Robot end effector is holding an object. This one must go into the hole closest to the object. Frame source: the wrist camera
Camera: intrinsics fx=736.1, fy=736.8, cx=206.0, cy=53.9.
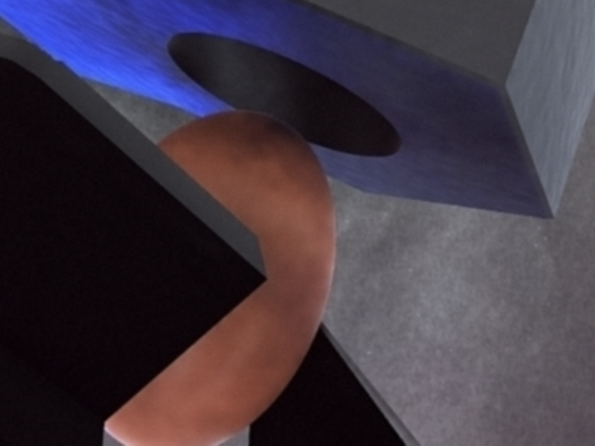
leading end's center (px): (274, 121)
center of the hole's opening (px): (279, 98)
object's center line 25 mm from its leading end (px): (219, 240)
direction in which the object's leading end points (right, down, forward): [0.43, -0.83, 0.35]
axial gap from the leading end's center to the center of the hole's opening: 0.5 cm
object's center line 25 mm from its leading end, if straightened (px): (219, 241)
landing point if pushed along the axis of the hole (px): (283, 100)
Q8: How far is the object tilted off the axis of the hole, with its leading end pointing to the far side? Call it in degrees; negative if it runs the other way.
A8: 4
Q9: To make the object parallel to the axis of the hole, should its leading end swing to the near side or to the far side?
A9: near side
